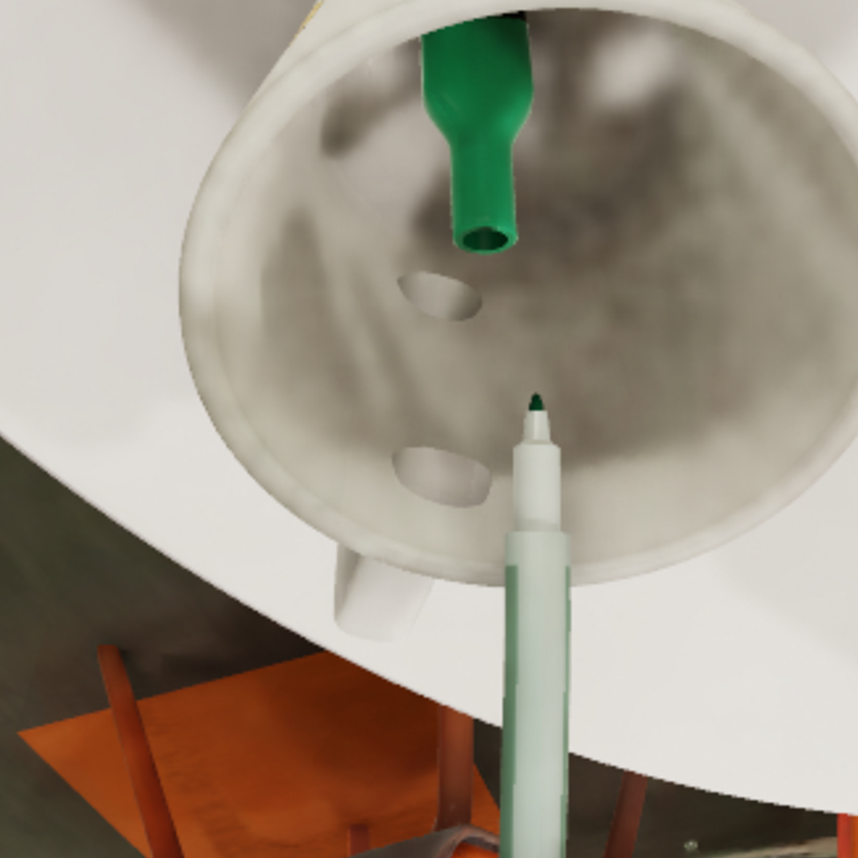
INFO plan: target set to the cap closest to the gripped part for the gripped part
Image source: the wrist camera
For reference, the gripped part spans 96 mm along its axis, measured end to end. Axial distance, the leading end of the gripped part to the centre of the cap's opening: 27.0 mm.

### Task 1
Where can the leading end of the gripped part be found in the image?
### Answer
(536, 393)
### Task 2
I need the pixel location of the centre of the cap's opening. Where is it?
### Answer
(485, 240)
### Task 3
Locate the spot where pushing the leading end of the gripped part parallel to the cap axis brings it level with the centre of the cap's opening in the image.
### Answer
(527, 237)
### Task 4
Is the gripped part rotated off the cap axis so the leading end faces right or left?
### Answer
right
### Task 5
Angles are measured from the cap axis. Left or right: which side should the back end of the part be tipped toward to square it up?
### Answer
Right
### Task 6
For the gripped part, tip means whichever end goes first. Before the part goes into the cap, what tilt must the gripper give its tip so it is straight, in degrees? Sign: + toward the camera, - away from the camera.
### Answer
-8°
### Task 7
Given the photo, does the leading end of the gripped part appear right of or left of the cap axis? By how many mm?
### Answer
6.7 mm right
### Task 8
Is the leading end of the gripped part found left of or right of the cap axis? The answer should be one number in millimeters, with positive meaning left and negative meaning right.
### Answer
-6.7
